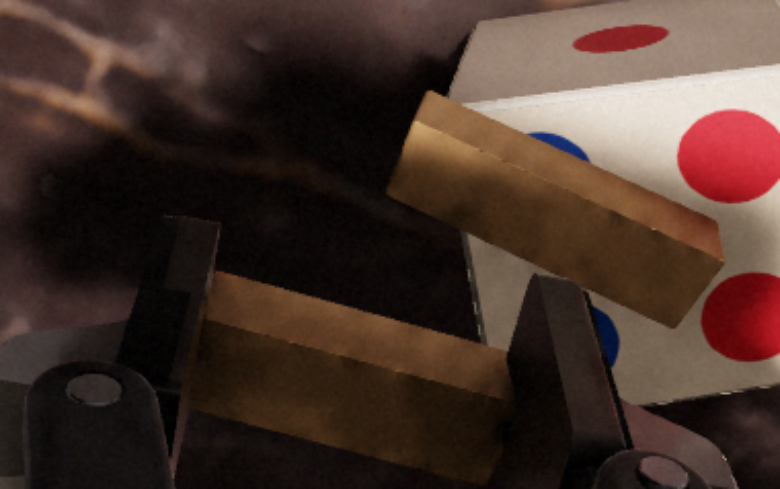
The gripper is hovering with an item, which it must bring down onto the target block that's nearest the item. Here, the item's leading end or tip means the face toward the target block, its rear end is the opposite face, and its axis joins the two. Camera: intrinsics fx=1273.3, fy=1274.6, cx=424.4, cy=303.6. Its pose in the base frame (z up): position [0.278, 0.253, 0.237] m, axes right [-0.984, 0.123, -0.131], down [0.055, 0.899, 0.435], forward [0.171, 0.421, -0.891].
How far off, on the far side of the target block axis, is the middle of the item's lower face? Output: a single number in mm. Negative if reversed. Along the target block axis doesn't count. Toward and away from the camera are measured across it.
18
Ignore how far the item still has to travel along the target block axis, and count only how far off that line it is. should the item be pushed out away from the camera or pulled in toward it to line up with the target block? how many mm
pulled in toward the camera, 18 mm
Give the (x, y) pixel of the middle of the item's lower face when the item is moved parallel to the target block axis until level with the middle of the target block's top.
(371, 299)
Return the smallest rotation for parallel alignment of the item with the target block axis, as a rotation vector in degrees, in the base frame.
[0, 11, 0]
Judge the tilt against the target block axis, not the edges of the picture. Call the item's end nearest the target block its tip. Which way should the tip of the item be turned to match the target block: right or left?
Right
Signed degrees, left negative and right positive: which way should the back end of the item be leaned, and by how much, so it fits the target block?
-10°
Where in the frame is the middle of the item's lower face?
(351, 351)
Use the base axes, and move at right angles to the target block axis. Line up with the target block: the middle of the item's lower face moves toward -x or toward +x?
-x
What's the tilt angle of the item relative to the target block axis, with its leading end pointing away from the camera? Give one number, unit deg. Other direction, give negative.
4
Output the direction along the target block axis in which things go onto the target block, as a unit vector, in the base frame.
[0.00, 0.00, -1.00]
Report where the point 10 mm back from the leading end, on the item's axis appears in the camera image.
(351, 386)
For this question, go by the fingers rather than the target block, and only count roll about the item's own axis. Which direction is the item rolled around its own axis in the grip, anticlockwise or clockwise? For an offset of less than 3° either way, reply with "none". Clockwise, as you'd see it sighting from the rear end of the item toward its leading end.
Clockwise
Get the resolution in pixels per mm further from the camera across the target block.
6.7
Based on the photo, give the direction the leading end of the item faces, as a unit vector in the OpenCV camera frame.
[-0.06, -0.42, 0.91]
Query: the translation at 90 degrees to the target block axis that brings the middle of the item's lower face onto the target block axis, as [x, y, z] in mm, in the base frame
[-26.9, -9.1, 0.0]
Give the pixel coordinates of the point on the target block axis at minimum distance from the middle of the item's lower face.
(547, 277)
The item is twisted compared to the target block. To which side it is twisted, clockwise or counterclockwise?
Counterclockwise
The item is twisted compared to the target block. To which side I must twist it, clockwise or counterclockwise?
Clockwise
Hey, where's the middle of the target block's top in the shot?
(552, 229)
